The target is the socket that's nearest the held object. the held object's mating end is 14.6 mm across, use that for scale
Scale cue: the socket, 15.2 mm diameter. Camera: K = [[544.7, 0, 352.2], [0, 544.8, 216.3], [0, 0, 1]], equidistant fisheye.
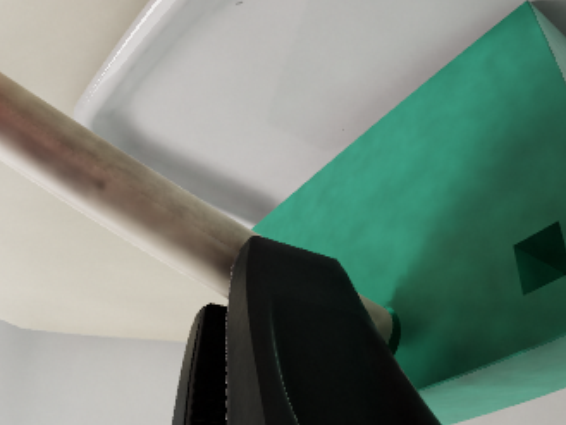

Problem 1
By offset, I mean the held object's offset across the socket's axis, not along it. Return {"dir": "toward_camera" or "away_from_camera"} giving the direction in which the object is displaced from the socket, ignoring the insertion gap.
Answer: {"dir": "toward_camera"}
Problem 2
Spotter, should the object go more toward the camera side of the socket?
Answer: No
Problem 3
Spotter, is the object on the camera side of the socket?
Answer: Yes
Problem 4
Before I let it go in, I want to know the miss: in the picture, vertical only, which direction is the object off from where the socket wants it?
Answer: Down
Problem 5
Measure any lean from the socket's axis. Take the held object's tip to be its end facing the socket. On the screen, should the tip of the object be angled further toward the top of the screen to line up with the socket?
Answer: Yes
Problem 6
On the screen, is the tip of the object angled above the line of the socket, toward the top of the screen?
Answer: No
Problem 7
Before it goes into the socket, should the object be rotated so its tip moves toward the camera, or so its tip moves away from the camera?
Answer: It should be rotated so its tip moves away from the camera.
